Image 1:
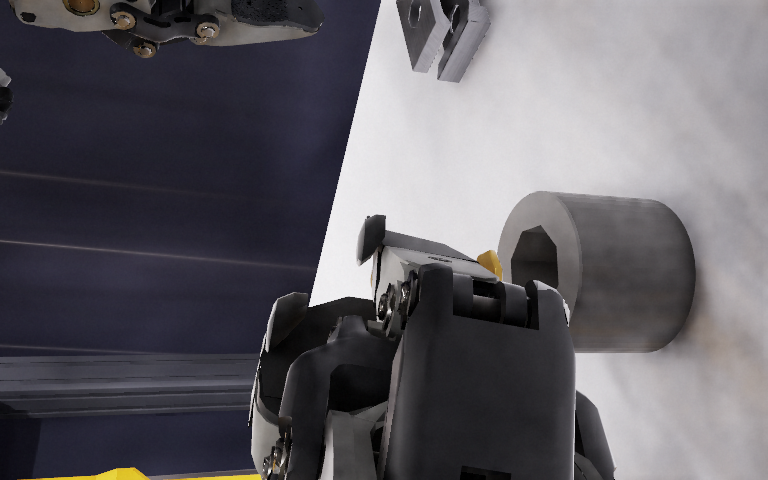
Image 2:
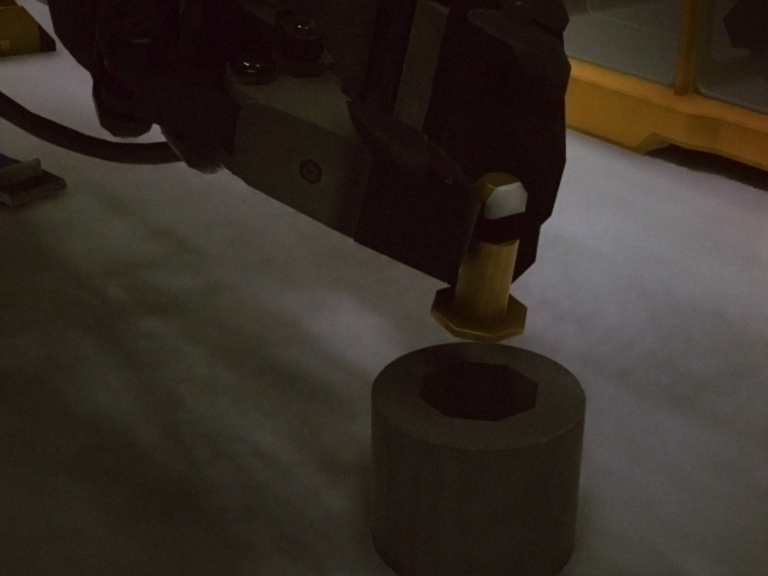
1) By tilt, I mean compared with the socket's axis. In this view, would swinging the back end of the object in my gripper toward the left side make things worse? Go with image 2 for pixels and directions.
No

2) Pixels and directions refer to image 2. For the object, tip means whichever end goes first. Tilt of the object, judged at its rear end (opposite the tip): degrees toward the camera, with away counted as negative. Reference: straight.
6°

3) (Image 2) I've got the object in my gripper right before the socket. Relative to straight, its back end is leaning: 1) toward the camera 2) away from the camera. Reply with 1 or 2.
1

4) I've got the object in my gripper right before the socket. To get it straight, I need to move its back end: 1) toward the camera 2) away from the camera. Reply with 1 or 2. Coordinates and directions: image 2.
2

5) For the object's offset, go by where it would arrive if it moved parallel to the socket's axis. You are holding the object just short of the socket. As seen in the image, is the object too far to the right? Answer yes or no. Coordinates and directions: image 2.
No

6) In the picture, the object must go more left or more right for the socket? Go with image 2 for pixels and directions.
More right

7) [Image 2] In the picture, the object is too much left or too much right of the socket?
Too much left

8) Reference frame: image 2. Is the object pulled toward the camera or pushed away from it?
pushed

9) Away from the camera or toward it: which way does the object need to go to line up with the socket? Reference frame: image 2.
toward

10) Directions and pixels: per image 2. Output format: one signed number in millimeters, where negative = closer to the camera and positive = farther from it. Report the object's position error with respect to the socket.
4.9
